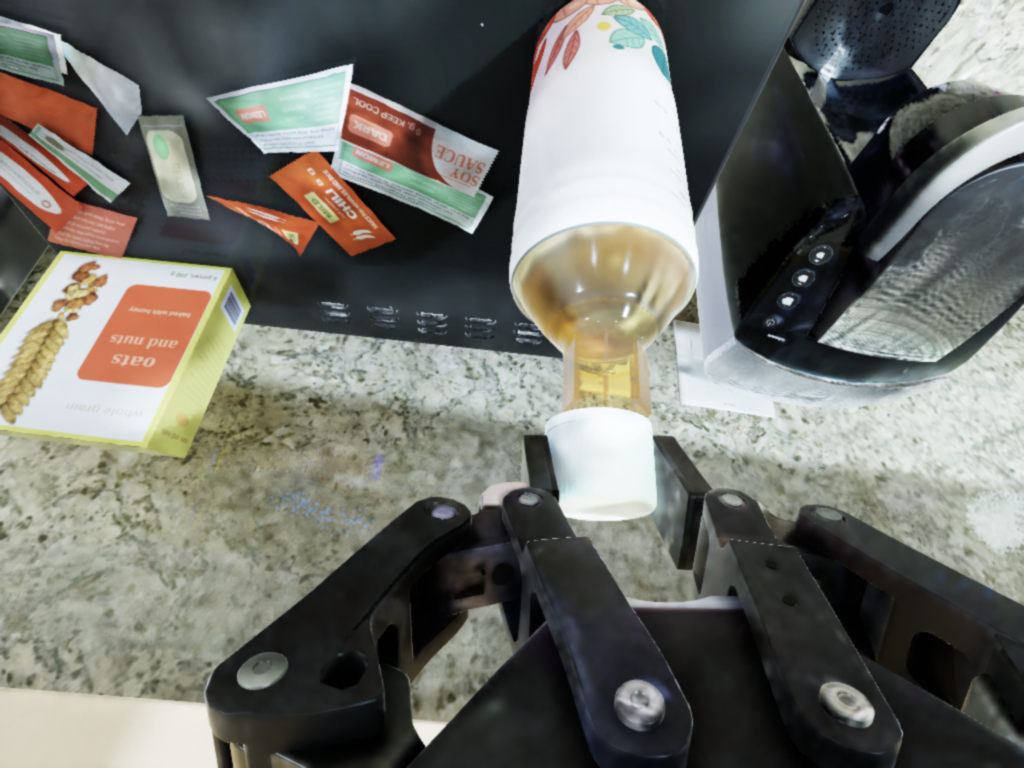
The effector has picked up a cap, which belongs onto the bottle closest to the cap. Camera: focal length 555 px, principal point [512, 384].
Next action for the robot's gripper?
Swing the cap's tail end 5.4° nearer to the camera, pivoting on its leading end. Shift the cap 3 mm to the right. Then slide it straight on.
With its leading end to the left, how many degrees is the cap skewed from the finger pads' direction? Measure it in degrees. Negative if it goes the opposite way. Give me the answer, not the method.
-2.6
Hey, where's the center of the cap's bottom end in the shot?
[597, 427]
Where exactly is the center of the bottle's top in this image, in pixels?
[606, 414]
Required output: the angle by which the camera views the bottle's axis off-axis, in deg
61.0°
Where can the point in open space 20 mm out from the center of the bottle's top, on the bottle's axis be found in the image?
[607, 475]
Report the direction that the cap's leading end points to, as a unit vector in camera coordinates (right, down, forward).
[0.06, -0.89, 0.45]
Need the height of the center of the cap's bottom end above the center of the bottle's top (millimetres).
5 mm
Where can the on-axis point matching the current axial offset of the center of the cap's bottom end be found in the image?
[606, 427]
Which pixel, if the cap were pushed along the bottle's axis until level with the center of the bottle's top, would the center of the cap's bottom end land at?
[597, 414]
